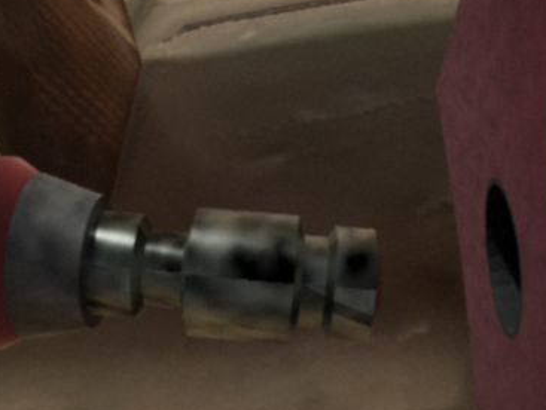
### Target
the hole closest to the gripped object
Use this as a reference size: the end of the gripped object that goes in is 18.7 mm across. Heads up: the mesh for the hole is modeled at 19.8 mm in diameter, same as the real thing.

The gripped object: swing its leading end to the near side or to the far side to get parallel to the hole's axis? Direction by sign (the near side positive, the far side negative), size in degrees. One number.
7

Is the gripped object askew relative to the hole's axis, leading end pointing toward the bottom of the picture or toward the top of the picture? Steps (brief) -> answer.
Leading end at [376, 287]
30 mm back along its center line: [149, 267]
If it were straight, that would be at [155, 309]
The difference has a component of 41.8 px toward the top of the picture
At about 7.38 px/mm, that's 41.8 / 7.38 = 5.7 mm
Its rear end leans asin(5.7 / 30) = 11° that way, so its leading end points toward the bottom of the picture
Final answer: Down

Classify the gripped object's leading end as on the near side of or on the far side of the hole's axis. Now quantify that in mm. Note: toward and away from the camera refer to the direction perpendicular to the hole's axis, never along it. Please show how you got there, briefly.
Leading end at [376, 287], hole at [501, 258]
Gap along the axis ≈ 17.2 mm
Pushed straight in, it lands at [503, 271]
Its miss has a component of 0.2 px to the near side
Scale that way ≈ 1.53 px/mm
Offset = 0.2 / 1.53 = 0.1 mm
Final answer: Near side, 0.1 mm
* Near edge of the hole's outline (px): [518, 255]
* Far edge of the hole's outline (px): [488, 260]
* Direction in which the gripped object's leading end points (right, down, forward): [0.99, 0.08, -0.08]
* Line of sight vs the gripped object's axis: 82 degrees
